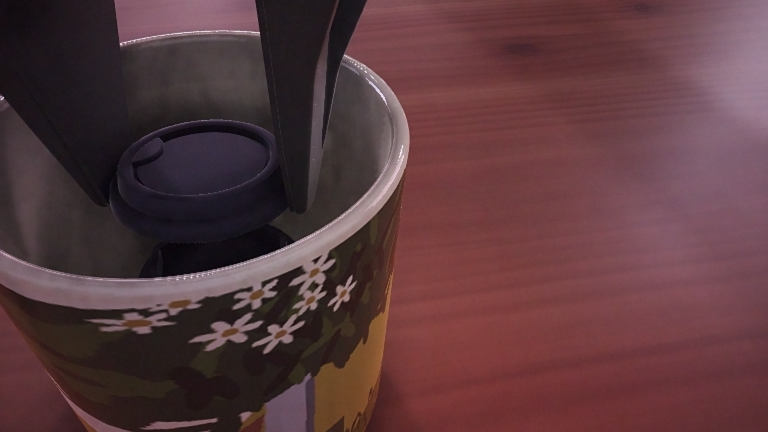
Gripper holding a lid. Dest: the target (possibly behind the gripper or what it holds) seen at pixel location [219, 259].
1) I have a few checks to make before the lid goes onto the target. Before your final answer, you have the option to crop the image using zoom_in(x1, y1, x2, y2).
zoom_in(40, 100, 320, 380)
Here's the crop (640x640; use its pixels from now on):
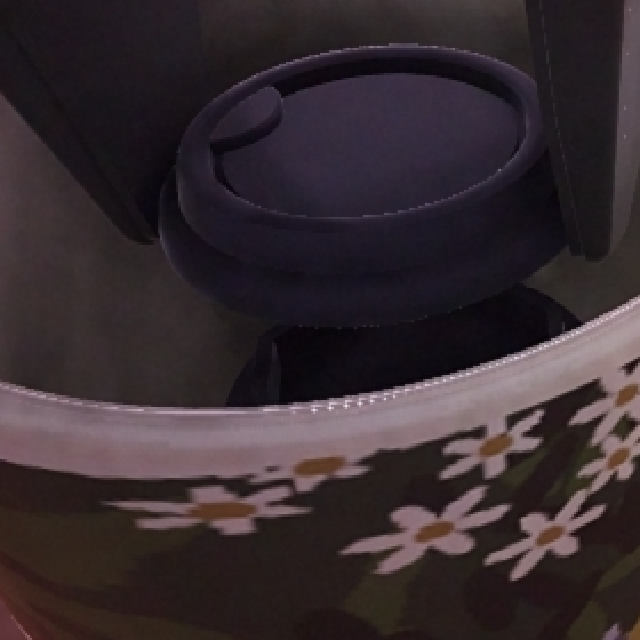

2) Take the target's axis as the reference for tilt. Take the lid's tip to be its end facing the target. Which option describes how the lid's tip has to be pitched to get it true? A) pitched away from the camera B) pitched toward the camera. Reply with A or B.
A

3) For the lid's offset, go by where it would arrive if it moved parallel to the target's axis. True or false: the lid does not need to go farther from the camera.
True

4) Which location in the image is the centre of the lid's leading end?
(382, 200)

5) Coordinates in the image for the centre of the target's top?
(410, 364)

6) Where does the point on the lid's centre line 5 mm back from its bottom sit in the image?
(374, 151)

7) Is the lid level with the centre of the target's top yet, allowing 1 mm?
No

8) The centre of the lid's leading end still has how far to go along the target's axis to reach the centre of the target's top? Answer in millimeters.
17 mm

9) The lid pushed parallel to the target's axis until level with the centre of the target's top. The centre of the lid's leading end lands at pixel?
(412, 345)

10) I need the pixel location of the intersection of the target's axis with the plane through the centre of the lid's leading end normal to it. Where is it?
(380, 219)

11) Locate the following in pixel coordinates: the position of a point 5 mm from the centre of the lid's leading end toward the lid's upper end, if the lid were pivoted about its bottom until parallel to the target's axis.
(372, 154)

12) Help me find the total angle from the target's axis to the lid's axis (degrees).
5.4
